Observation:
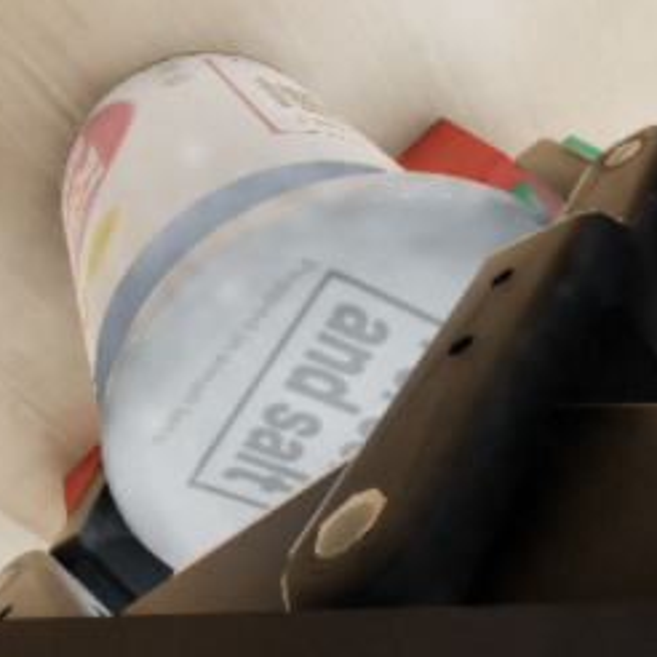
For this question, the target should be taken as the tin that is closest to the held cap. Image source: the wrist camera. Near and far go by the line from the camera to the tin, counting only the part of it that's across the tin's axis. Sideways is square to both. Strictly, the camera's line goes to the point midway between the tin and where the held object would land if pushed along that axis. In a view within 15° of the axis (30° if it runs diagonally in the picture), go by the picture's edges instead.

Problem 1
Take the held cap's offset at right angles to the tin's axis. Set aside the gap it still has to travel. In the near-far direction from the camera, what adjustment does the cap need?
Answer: Move it farther from the camera.

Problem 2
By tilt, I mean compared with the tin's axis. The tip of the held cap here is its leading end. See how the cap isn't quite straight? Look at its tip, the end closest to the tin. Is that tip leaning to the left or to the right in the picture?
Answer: Right

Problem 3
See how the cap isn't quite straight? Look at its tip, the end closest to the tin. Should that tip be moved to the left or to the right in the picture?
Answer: Left

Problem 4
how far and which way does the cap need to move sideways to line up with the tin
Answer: 4.7 mm left
